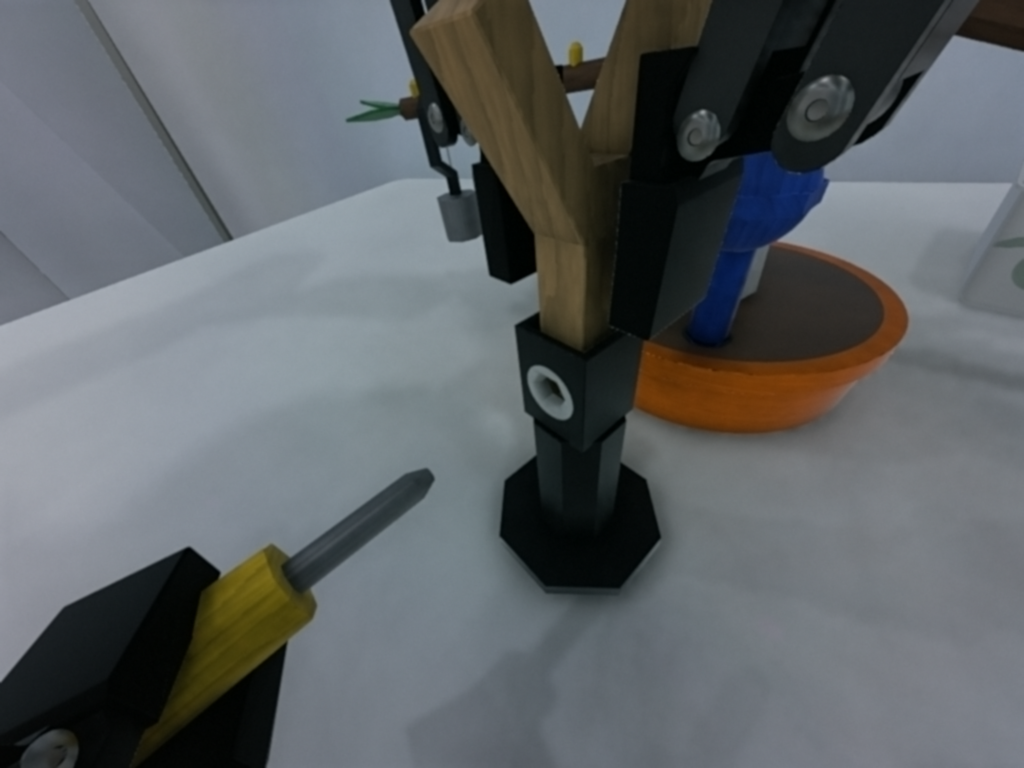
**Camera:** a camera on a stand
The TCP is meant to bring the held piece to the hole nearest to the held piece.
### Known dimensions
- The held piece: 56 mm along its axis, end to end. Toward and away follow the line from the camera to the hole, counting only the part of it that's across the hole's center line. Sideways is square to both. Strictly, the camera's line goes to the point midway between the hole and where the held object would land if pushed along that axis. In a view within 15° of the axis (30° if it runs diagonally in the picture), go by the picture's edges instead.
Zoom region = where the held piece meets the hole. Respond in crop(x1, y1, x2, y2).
crop(270, 260, 620, 610)
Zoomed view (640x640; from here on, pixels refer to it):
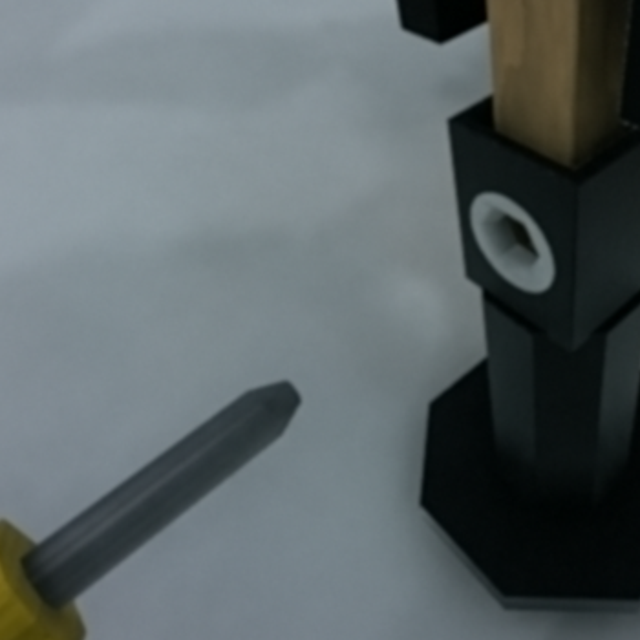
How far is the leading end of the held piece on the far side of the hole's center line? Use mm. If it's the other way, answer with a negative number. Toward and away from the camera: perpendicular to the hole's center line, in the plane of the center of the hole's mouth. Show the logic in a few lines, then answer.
Leading end at (294, 389), hole at (510, 243)
Gap along the axis ≈ 29.9 mm
Pushed straight in, it lands at (487, 252)
Its miss has a component of 23.9 px to the far side
Scale that way ≈ 3.88 px/mm
Offset = 23.9 / 3.88 = 6.2 mm
=> 6.2
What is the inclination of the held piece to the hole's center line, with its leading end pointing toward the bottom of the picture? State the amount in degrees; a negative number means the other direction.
-2
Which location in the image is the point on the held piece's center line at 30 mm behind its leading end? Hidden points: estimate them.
(21, 597)
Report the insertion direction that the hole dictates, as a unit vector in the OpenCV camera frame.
[0.75, -0.49, 0.45]
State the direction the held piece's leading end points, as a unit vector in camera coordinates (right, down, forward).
[0.73, -0.52, 0.44]
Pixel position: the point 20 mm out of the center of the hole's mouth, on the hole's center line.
(382, 335)
